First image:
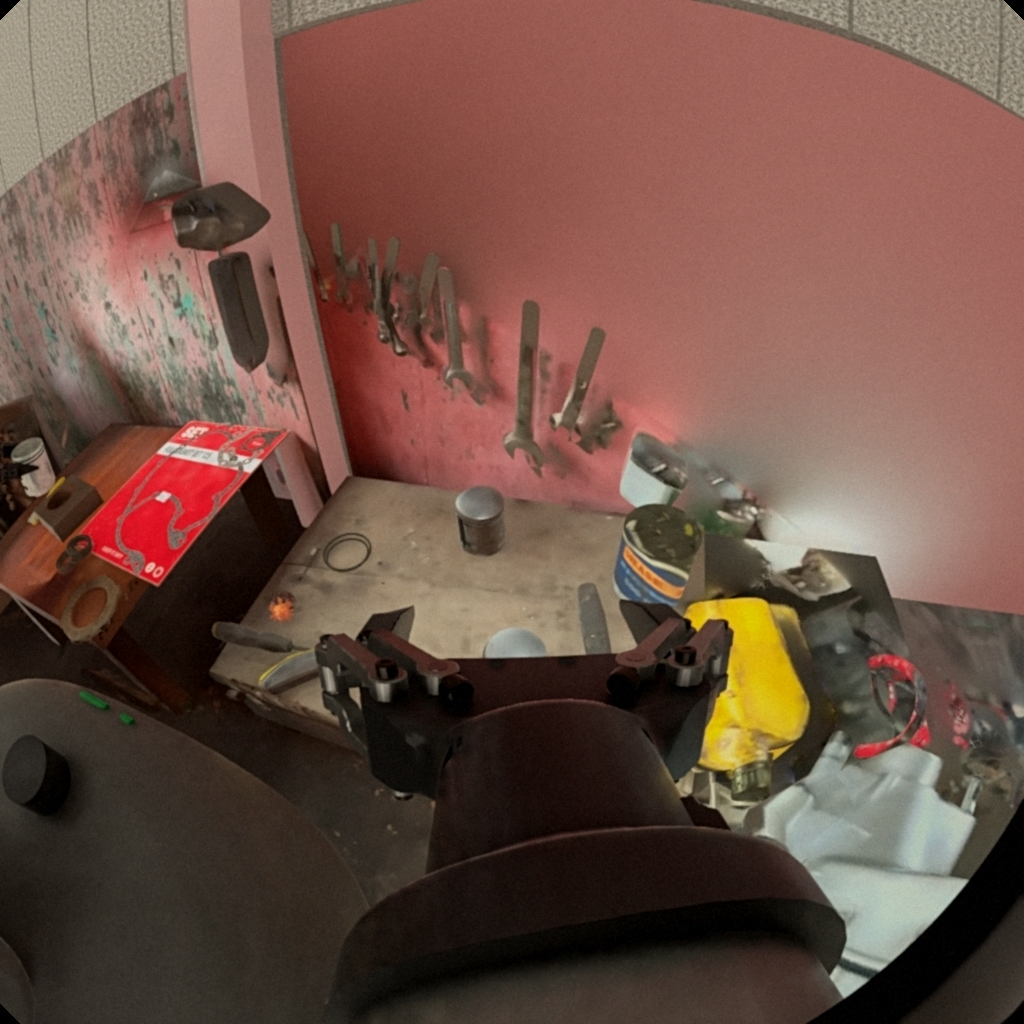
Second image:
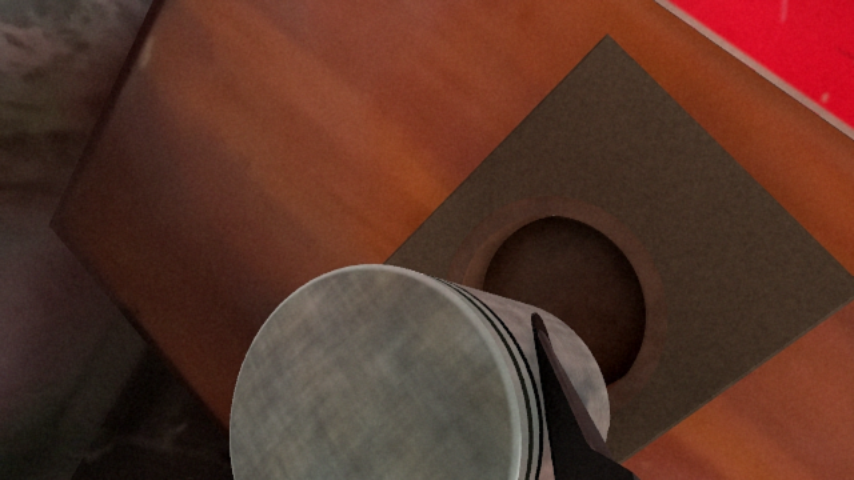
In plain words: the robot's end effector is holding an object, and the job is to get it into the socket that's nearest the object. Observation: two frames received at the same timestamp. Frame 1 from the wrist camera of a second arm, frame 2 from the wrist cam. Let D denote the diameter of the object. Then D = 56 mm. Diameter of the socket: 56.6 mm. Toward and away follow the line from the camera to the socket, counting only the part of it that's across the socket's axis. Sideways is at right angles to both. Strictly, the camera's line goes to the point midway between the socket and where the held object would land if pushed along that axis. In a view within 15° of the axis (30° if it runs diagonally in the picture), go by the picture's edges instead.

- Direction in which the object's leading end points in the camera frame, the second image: [0.43, 0.17, 0.89]
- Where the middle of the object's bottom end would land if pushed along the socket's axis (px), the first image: (50, 501)
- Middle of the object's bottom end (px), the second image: (498, 409)
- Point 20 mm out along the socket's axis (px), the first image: (53, 487)
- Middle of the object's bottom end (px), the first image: (41, 485)
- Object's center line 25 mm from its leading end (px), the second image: (461, 415)
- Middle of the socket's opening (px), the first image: (60, 497)
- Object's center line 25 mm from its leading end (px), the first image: (35, 472)
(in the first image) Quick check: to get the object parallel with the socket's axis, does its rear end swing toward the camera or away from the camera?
Away
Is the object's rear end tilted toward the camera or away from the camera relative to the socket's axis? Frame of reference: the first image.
Toward
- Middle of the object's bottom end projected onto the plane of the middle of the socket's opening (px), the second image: (539, 382)
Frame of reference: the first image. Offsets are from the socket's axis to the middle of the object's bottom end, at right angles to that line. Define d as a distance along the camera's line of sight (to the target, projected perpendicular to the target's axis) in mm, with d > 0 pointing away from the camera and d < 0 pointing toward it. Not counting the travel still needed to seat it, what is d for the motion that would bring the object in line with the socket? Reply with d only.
-14
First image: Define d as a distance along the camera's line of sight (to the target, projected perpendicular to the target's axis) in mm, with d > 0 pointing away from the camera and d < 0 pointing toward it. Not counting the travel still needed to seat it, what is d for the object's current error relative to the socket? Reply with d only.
14
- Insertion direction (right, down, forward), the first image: [0.01, 0.73, 0.68]
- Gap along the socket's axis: 32 mm
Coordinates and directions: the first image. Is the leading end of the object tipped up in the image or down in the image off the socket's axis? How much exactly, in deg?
9° down
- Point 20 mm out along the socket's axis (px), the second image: (523, 320)
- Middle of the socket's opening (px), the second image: (546, 311)
